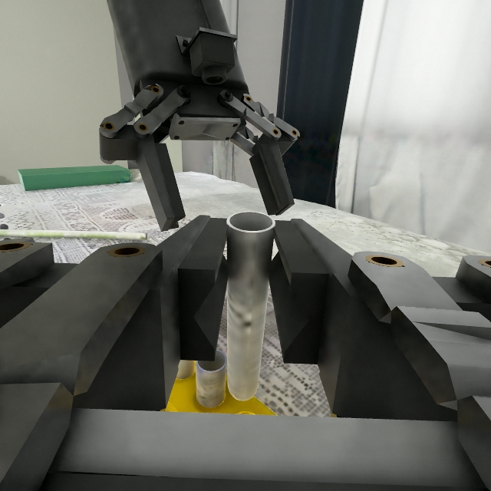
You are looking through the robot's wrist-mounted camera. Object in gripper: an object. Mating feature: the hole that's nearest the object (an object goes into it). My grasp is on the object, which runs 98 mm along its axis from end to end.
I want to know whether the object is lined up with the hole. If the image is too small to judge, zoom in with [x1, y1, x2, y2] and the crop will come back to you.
[100, 250, 320, 470]
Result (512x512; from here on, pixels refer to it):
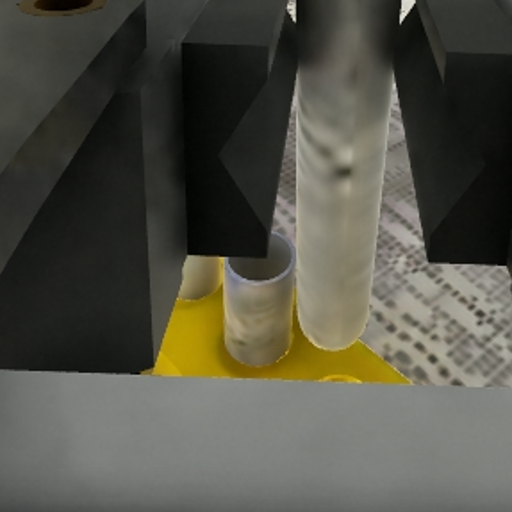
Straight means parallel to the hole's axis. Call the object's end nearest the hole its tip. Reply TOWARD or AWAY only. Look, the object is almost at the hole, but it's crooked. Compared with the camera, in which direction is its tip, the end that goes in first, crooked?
AWAY
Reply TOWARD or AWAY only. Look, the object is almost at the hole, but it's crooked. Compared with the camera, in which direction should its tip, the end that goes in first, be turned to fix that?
TOWARD
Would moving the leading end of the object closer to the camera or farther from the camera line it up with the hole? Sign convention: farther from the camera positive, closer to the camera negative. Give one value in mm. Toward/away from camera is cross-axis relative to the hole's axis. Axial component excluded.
-7
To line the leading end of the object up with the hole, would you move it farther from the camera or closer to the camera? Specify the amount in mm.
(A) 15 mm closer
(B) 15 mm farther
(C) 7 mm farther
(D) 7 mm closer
D
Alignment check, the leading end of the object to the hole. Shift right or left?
right
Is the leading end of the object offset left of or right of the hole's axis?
left
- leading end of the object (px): (332, 325)
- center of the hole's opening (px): (340, 409)
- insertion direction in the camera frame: [-0.05, 0.92, 0.39]
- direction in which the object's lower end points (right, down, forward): [-0.04, 0.86, 0.51]
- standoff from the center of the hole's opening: 18 mm
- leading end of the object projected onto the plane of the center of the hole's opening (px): (328, 380)
